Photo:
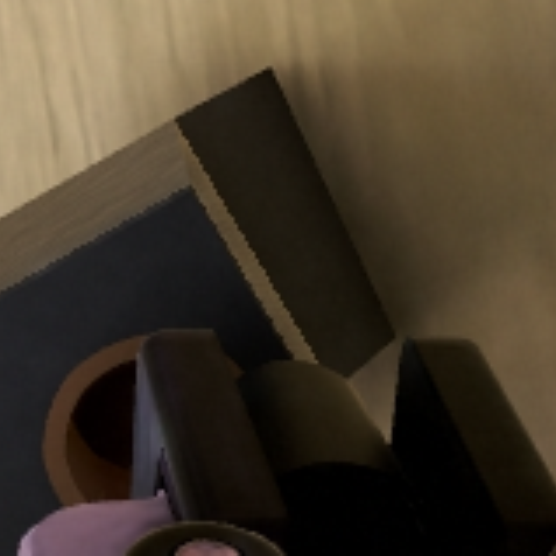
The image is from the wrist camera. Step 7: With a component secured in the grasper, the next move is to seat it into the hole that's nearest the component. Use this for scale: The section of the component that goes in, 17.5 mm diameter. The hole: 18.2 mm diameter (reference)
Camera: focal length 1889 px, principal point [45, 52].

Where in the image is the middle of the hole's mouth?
[157, 445]

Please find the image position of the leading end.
[286, 433]

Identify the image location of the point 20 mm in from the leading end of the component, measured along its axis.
[324, 546]

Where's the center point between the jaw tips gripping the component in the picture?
[301, 432]

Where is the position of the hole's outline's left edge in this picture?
[66, 462]

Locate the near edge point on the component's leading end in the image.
[272, 359]

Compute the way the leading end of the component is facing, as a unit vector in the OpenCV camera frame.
[-0.04, -0.28, 0.96]

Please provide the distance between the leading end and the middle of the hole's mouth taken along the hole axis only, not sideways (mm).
7.8 mm

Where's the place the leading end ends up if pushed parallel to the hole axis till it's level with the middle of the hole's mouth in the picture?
[278, 406]

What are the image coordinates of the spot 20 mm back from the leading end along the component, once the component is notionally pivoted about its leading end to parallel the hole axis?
[311, 515]

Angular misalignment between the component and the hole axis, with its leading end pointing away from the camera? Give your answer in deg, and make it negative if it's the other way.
-8

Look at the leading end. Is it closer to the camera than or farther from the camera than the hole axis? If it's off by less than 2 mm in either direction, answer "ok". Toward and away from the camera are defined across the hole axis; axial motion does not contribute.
ok

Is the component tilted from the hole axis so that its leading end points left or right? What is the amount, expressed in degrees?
Left, 2°

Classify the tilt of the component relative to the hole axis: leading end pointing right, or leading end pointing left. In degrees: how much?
Left, 2°

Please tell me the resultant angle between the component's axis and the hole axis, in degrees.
8°
